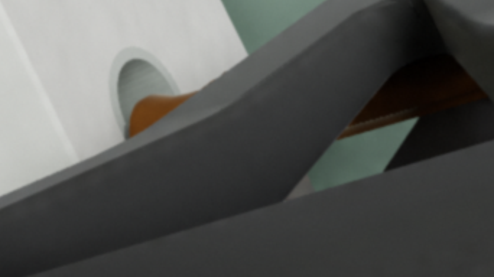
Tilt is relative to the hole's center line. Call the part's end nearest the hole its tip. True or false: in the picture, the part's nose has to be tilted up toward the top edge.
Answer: False
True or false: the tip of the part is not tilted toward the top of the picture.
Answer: False
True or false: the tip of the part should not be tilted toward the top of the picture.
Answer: True
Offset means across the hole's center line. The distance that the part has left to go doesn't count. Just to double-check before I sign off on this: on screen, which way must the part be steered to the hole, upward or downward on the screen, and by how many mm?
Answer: Upward, 3.5 mm
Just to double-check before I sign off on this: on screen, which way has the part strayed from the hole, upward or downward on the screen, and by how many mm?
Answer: Downward, 3.5 mm
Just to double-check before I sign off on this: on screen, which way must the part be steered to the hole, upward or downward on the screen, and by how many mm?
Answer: Upward, 3.5 mm
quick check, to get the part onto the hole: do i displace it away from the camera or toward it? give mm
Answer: away from the camera, 4.3 mm
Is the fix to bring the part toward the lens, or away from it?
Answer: Away from the lens, 4.3 mm.
